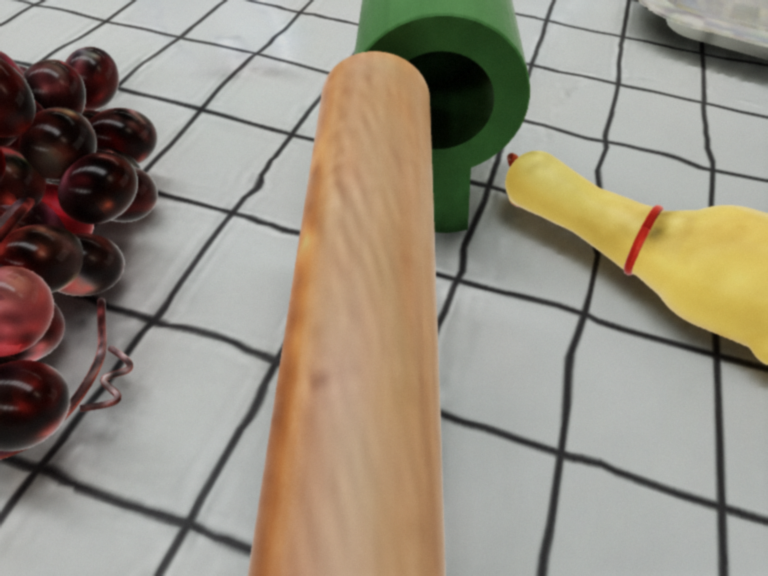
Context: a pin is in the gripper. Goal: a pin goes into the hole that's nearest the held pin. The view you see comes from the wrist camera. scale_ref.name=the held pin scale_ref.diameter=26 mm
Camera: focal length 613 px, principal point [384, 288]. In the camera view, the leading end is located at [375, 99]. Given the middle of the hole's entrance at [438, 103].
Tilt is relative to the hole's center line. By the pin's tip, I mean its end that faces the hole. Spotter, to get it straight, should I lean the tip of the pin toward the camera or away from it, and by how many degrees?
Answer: Away from the camera, 2°
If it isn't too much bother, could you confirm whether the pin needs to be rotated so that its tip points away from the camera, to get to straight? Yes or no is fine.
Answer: Yes
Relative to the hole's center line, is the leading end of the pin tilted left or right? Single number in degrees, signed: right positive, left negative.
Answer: -1
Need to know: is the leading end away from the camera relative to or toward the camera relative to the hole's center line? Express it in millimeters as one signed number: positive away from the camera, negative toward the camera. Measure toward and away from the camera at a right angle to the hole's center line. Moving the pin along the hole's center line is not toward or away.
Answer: -9.7
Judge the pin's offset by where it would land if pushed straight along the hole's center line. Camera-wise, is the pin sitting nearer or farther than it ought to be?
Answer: nearer
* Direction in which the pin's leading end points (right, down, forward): [0.03, -0.77, 0.64]
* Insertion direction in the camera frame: [0.04, -0.75, 0.66]
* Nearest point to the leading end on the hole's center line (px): [439, 134]
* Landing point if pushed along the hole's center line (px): [378, 69]
